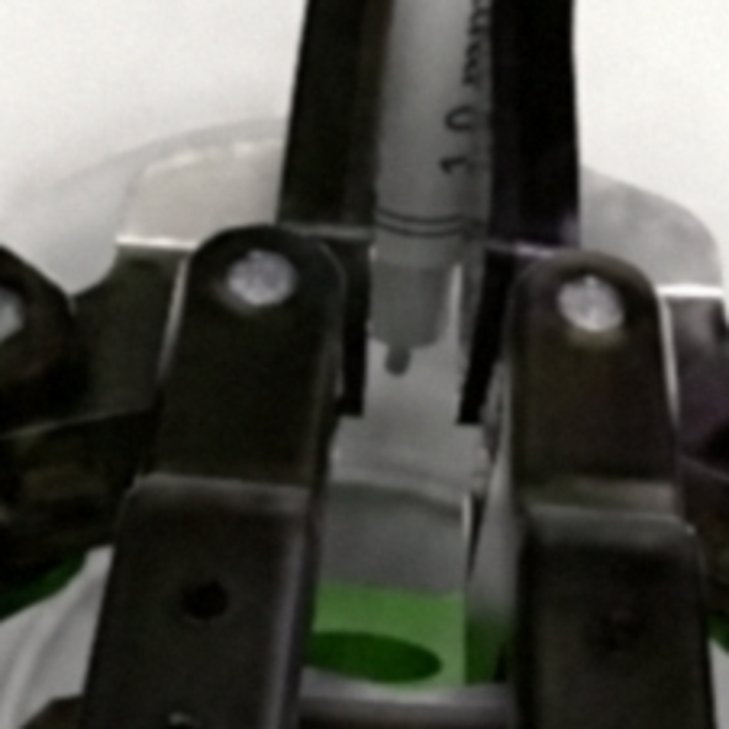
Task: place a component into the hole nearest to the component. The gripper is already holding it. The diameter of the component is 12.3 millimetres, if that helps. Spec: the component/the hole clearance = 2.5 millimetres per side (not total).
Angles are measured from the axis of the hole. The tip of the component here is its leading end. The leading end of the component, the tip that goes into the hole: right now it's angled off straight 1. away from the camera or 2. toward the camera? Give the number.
1

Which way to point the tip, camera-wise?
Toward the camera.
